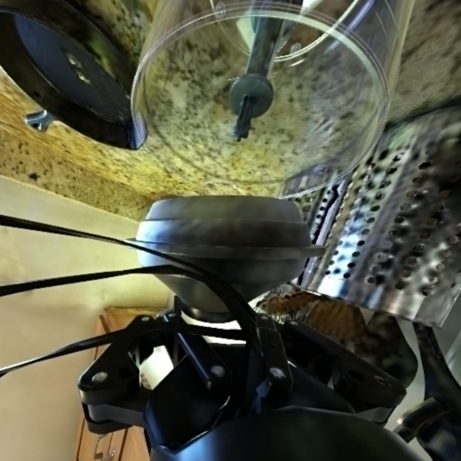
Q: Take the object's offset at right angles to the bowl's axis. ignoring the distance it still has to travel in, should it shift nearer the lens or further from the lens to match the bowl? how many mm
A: nearer the lens, 12 mm
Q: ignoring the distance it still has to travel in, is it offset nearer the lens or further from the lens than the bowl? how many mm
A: further from the lens, 12 mm
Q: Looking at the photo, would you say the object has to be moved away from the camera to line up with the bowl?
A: No
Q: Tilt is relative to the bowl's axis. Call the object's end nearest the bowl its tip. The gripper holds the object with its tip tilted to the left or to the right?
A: The tip is tilted to the left.
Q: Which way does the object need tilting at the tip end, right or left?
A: Right
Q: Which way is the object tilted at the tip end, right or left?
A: Left
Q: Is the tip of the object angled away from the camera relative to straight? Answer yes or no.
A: no
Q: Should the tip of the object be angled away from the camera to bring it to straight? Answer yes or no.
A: yes
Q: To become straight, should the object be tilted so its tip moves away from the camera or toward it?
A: It should be tilted so its tip moves away from the camera.
